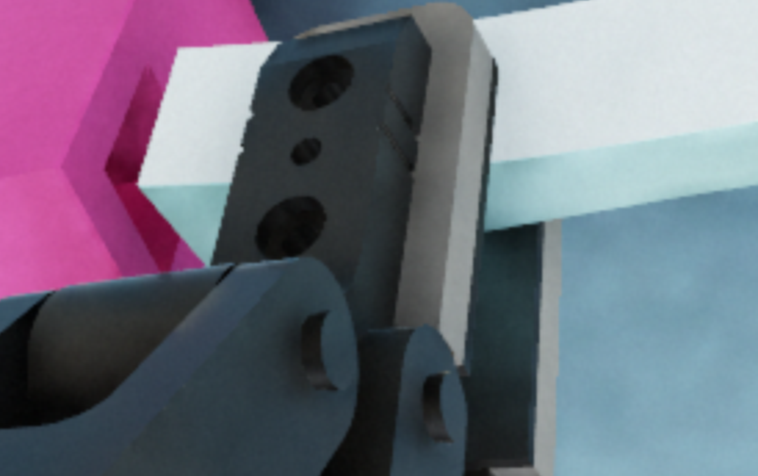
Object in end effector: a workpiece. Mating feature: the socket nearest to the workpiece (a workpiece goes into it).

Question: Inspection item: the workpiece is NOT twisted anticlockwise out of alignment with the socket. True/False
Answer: False
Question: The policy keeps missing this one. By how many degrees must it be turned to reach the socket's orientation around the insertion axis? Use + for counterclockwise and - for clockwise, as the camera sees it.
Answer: -11°
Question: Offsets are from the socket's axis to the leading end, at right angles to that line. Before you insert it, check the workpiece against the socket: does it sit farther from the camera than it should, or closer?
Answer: Closer
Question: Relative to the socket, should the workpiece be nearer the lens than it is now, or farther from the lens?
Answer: Farther
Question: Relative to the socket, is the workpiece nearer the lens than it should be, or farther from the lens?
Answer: Nearer
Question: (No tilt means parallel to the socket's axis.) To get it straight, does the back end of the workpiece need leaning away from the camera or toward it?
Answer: Away from the camera
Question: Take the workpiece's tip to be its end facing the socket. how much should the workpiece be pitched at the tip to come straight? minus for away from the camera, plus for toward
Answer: +7°
